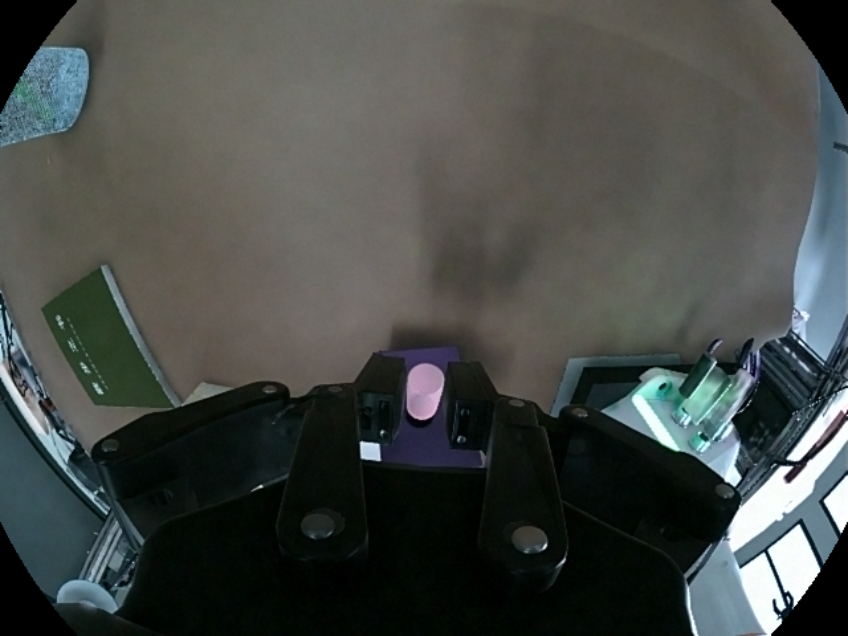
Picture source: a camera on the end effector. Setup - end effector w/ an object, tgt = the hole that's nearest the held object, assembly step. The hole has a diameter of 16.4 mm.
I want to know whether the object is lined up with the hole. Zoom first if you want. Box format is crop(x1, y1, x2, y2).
crop(370, 320, 510, 460)
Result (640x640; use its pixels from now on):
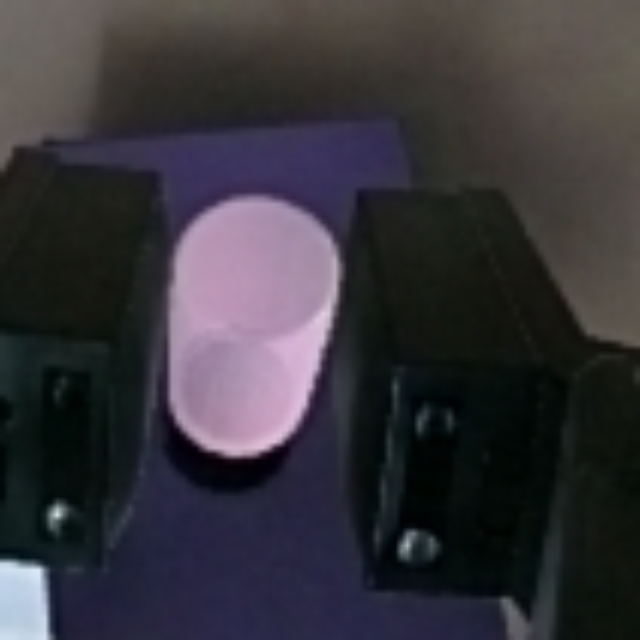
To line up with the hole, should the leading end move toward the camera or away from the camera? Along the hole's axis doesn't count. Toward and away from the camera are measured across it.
away
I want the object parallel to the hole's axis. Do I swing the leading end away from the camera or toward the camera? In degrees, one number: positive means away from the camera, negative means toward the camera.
-1
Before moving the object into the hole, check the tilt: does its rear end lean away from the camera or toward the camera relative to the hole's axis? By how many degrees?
toward, 1°
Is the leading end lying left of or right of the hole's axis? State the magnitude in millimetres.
right, 0.5 mm
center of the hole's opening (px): (226, 430)
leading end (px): (237, 389)
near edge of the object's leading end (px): (227, 454)
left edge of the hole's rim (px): (161, 419)
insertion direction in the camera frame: [-0.06, 0.59, 0.81]
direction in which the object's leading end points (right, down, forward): [-0.06, 0.58, 0.81]
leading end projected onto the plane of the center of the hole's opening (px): (227, 448)
